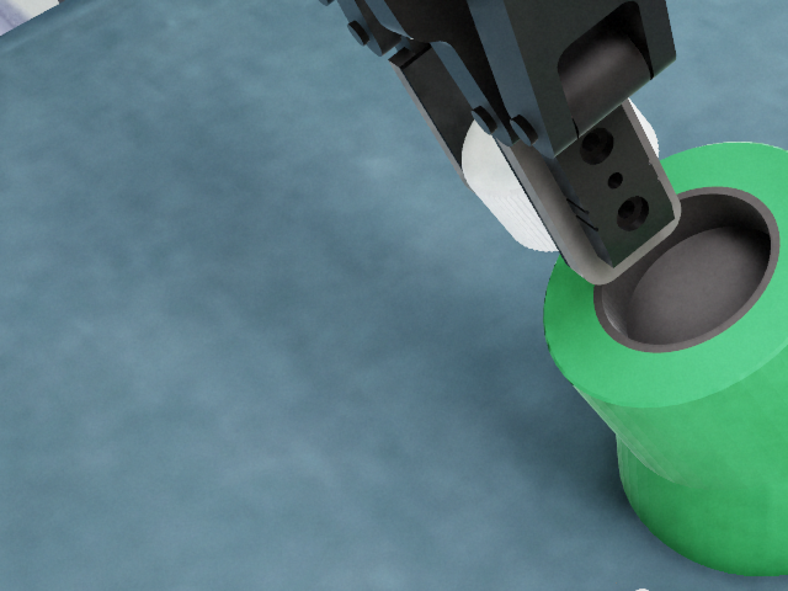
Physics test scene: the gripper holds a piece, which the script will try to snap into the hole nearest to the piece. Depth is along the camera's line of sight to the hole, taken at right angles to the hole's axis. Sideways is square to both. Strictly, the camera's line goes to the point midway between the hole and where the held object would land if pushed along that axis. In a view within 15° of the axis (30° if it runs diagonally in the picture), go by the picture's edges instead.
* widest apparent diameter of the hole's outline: 185 px
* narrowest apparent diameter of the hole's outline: 130 px
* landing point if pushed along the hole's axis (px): [633, 248]
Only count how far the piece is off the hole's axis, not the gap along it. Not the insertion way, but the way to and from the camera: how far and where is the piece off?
12.5 mm too far from the camera
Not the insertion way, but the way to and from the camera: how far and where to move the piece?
12.5 mm closer to the camera
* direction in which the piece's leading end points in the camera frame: [0.57, 0.57, 0.60]
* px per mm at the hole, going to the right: 5.3
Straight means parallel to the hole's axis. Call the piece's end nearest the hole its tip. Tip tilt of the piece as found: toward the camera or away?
As found, the tip is tilted 3° toward the camera.
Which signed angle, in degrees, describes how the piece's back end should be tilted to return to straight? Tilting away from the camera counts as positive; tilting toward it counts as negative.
-3°
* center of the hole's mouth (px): [684, 267]
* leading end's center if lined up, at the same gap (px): [633, 199]
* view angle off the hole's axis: 45°
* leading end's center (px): [581, 181]
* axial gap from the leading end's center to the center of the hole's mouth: 21.9 mm
